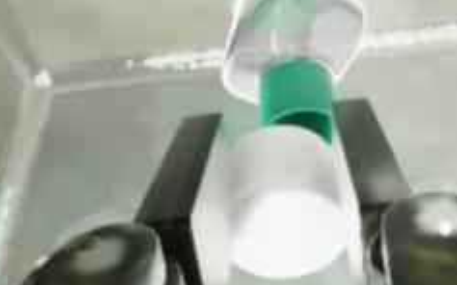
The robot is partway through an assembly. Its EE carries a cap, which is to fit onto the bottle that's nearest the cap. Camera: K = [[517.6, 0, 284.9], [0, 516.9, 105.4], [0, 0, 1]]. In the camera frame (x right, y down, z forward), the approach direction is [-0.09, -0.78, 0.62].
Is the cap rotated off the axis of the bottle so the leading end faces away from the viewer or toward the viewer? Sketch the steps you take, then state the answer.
If it were straight, the cap would be seen about 58° from end-on
It's seen about 41° from end-on
Its tail end leans 58 - 41 = 17° toward the viewer, so its leading end points away from the viewer
Answer: Away
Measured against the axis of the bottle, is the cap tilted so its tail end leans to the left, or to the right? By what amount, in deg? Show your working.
Leading end at (279, 170)
10 mm back along its center line: (283, 205)
If it were straight, that would be at (283, 214)
The difference has a component of 1.4 px to the right
At about 5.21 px/mm, that's 1.4 / 5.21 = 0.3 mm
Its tail end leans asin(0.3 / 10) = 2° that way, so its leading end points to the left
Answer: Right, 2 degrees
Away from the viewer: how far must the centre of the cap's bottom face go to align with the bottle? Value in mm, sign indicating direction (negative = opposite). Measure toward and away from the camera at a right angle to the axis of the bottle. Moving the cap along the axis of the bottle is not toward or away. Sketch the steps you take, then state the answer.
Leading end at (279, 170), bottle at (302, 133)
Gap along the axis ≈ 17.7 mm
Pushed straight on, it lands at (272, 104)
Its miss has a component of 32.7 px toward the viewer
Scale that way ≈ 2.54 px/mm
Offset = 32.7 / 2.54 = 12.9 mm
Answer: 12.9
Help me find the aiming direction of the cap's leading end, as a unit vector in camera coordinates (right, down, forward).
[-0.09, -0.56, 0.82]
